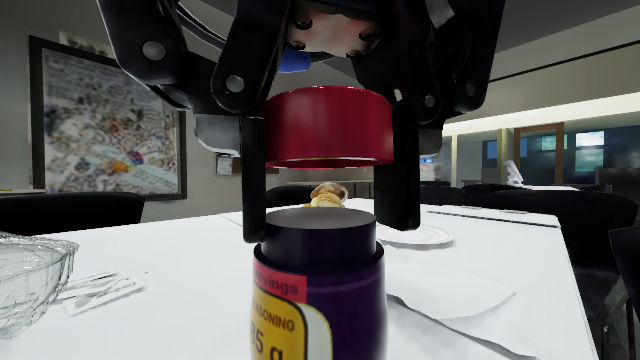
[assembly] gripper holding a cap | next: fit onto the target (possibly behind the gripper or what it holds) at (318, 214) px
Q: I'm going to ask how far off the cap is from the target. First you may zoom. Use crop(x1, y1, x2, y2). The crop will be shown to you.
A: crop(230, 60, 460, 290)
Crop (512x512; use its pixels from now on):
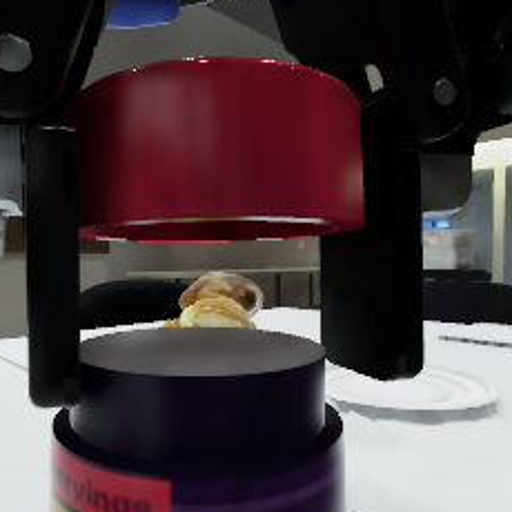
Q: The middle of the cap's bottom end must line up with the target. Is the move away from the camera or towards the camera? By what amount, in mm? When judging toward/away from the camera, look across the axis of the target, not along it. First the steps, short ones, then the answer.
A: Leading end at (213, 233), target at (197, 344)
Gap along the axis ≈ 19.1 mm
Pushed straight on, it lands at (213, 340)
Its miss has a component of 3.9 px away from the camera
Scale that way ≈ 1.05 px/mm
Offset = 3.9 / 1.05 = 3.7 mm
Final answer: 3.7 mm towards
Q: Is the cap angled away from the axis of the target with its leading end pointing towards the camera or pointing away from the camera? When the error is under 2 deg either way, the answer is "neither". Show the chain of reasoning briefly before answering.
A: Leading end at (213, 233)
20 mm back along its center line: (211, 121)
If it were straight, that would be at (213, 120)
The difference has a component of 0.8 px away from the camera
At about 1.69 px/mm, that's 0.8 / 1.69 = 0.5 mm
Its top leans asin(0.5 / 20) = 1° that way, so its leading end points towards the camera
Final answer: neither
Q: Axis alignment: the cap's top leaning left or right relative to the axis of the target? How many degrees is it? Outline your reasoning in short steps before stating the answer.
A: Leading end at (213, 233)
20 mm back along its center line: (211, 121)
If it were straight, that would be at (213, 120)
The difference has a component of 1.9 px left
At about 5.64 px/mm, that's 1.9 / 5.64 = 0.3 mm
Its top leans asin(0.3 / 20) = 1° that way, so its leading end points right
Final answer: 1 deg left
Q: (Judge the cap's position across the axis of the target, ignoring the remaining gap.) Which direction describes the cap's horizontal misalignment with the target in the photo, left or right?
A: Right
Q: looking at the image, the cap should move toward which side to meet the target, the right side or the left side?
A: the left side
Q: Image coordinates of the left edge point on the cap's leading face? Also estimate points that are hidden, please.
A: (72, 235)
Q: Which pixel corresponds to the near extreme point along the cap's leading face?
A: (217, 217)
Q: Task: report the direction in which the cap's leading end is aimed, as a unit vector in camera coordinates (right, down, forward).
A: [0.02, 1.00, -0.01]
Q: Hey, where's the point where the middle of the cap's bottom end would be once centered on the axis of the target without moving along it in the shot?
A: (197, 232)
